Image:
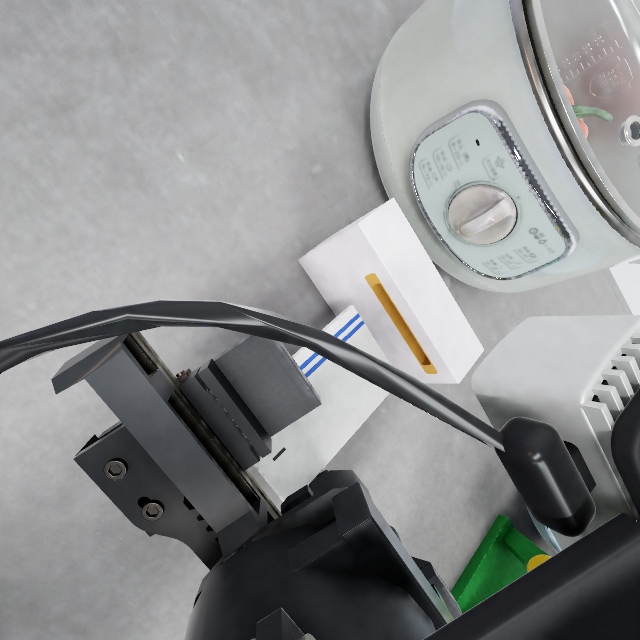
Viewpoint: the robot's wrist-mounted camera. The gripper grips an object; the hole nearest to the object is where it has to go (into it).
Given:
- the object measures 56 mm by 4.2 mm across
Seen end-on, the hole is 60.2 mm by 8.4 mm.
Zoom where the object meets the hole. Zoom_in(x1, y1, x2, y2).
zoom_in(210, 190, 500, 480)
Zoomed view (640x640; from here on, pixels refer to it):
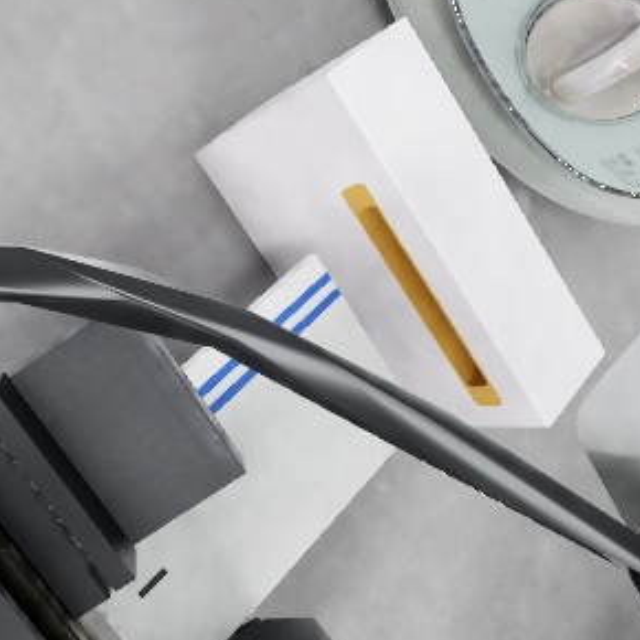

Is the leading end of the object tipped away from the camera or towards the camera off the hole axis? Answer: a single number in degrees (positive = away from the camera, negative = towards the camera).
-1

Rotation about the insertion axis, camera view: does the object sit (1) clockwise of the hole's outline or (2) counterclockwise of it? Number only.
1

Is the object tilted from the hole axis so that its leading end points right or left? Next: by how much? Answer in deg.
0°

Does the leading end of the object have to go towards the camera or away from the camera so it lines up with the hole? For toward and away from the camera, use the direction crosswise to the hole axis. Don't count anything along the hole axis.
towards

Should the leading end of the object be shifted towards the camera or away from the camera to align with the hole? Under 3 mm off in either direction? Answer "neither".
towards
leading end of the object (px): [366, 338]
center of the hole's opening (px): [423, 299]
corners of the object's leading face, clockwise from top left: [309, 256], [318, 254], [421, 417], [411, 416]
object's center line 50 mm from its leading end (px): [241, 464]
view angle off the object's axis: 58°
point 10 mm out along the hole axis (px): [401, 321]
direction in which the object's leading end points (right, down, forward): [0.67, -0.58, 0.47]

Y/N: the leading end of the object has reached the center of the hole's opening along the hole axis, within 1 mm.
no
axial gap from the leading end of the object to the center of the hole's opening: 17.8 mm
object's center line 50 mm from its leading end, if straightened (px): [243, 464]
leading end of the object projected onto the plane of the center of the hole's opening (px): [404, 299]
